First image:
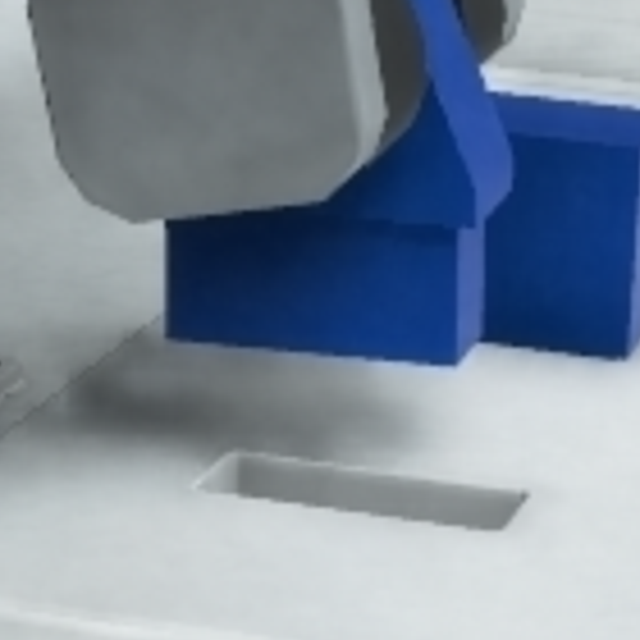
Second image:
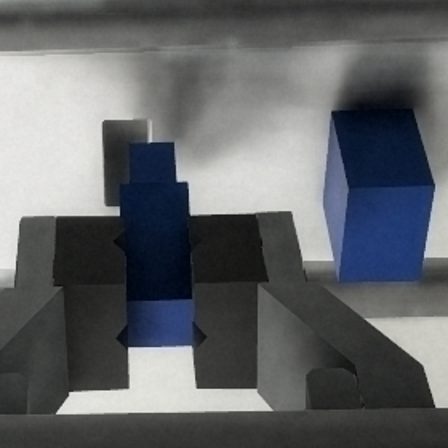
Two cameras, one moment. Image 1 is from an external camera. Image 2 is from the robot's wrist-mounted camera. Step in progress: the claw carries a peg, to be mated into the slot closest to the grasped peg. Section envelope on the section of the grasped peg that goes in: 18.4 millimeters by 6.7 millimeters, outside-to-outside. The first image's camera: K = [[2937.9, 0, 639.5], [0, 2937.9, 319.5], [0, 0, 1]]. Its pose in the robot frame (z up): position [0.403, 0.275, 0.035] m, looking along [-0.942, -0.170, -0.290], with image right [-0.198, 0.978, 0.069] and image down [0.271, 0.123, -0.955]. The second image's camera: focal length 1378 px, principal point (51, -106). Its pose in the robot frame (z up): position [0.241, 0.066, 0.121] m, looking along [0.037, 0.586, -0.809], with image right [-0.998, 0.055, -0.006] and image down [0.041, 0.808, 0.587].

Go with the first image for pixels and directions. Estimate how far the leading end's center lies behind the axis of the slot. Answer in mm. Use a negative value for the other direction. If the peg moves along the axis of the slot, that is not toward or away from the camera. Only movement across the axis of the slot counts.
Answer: 5
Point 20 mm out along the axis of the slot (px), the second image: (132, 266)
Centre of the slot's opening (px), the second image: (127, 164)
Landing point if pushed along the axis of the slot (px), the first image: (320, 462)
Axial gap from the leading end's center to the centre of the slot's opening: 8 mm
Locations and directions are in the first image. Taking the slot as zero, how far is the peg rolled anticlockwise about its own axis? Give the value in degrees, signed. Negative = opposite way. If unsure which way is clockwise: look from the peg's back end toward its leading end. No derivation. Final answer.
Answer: 1
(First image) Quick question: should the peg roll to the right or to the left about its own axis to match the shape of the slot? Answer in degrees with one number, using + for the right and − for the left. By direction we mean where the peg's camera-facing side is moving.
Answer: -1
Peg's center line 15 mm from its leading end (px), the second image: (157, 265)
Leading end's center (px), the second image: (153, 186)
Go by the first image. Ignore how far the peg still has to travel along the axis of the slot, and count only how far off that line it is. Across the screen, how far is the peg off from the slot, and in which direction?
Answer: 3 mm to the left
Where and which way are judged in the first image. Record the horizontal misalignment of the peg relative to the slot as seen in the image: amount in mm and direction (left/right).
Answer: 3 mm left
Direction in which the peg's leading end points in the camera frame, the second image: [0.02, -0.56, 0.82]
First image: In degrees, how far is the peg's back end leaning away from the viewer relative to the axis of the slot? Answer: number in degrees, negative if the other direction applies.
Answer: 0
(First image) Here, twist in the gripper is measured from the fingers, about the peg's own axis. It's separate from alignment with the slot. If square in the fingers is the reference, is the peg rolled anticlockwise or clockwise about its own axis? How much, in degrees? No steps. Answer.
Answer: 1 degree anticlockwise
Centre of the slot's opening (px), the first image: (362, 488)
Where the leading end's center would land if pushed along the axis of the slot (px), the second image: (150, 146)
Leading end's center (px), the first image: (325, 337)
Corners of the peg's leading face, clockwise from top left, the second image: (128, 143), (174, 141), (176, 228), (132, 229)
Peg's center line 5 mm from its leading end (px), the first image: (325, 260)
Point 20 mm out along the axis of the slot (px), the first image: (376, 174)
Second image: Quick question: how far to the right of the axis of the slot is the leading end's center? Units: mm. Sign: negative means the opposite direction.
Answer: 4
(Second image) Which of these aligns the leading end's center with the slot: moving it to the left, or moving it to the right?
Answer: Left
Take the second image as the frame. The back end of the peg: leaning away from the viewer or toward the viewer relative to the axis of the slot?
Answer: Toward
